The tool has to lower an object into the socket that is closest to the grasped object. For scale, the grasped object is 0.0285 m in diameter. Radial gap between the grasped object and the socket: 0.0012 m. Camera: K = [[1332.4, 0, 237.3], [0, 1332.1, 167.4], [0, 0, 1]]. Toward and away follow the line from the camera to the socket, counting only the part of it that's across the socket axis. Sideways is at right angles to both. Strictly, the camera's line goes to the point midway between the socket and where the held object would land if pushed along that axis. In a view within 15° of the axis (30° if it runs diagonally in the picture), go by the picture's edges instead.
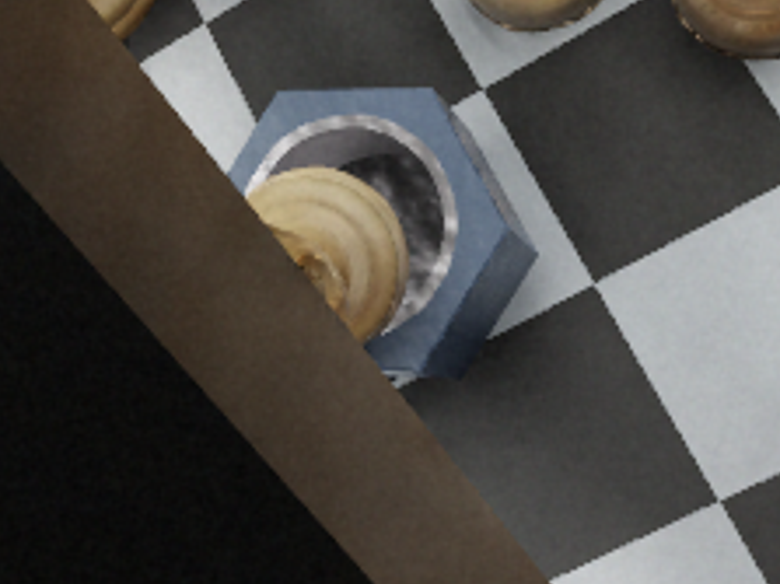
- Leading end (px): [315, 261]
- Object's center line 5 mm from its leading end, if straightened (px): [306, 257]
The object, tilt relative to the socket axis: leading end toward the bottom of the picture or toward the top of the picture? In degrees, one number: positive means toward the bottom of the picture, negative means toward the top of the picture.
-10
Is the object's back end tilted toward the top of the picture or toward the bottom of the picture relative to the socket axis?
Down
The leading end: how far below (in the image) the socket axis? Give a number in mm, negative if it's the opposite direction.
+6.9
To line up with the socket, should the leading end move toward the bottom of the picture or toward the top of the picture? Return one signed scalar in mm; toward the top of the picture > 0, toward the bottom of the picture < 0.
+6.9
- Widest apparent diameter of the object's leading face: 191 px
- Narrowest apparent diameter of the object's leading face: 182 px
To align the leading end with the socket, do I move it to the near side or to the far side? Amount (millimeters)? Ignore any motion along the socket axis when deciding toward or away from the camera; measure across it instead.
0.3 mm to the near side
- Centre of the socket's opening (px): [345, 225]
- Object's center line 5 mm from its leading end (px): [310, 266]
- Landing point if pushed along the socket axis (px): [325, 265]
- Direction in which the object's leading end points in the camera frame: [0.23, -0.07, 0.97]
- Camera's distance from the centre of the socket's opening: 20.7 cm
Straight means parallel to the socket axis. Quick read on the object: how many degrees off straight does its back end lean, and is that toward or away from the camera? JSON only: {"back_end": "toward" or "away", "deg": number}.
{"back_end": "toward", "deg": 12}
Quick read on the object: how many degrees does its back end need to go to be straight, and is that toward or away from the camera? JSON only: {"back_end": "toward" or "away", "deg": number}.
{"back_end": "away", "deg": 12}
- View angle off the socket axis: 17°
